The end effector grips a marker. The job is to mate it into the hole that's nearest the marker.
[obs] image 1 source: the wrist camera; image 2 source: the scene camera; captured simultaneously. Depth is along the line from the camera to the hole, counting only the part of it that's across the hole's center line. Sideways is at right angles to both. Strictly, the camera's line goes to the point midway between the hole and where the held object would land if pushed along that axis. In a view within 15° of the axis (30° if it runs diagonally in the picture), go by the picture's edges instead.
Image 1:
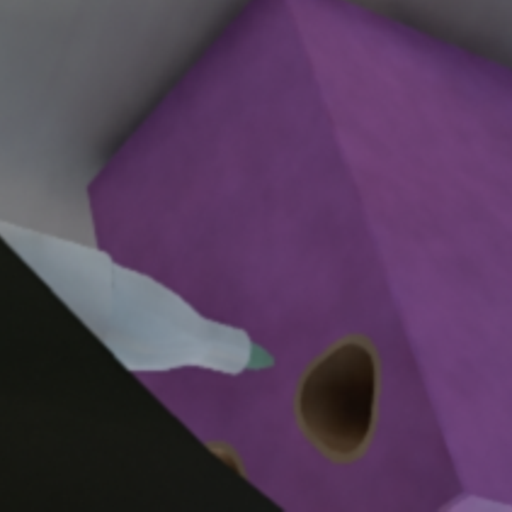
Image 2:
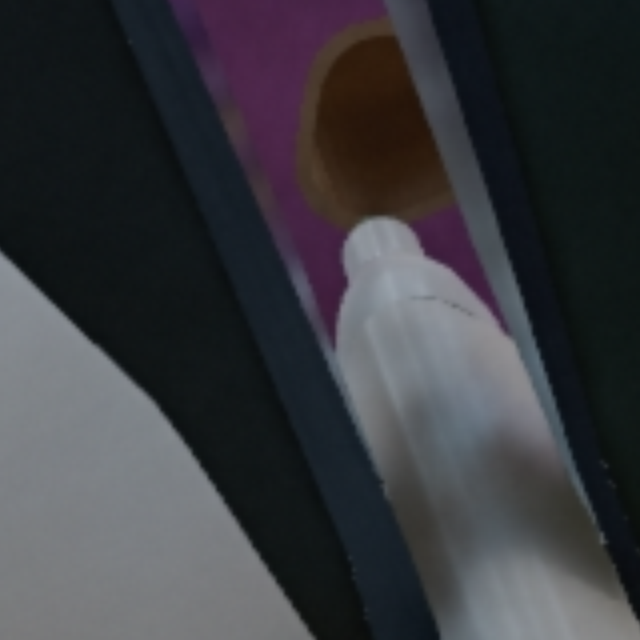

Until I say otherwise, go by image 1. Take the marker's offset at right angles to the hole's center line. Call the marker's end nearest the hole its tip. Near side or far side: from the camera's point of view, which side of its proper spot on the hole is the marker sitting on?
Near side

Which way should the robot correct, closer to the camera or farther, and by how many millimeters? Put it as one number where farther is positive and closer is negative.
+4 mm

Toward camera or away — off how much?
4 mm toward the camera.

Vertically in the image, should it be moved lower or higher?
Lower
